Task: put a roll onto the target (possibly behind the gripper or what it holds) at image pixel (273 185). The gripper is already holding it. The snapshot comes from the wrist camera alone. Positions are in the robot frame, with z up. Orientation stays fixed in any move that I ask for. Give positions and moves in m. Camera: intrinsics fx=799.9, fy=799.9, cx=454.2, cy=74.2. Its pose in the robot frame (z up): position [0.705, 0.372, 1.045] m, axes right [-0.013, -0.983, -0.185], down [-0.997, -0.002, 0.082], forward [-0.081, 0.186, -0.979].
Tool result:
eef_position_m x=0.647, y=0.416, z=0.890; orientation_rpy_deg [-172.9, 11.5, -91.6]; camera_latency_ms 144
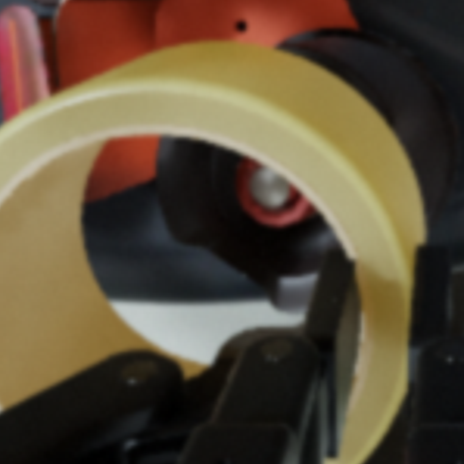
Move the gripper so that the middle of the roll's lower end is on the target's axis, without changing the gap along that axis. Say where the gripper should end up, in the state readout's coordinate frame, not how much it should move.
x=0.657, y=0.409, z=0.890
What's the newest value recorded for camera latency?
144 ms
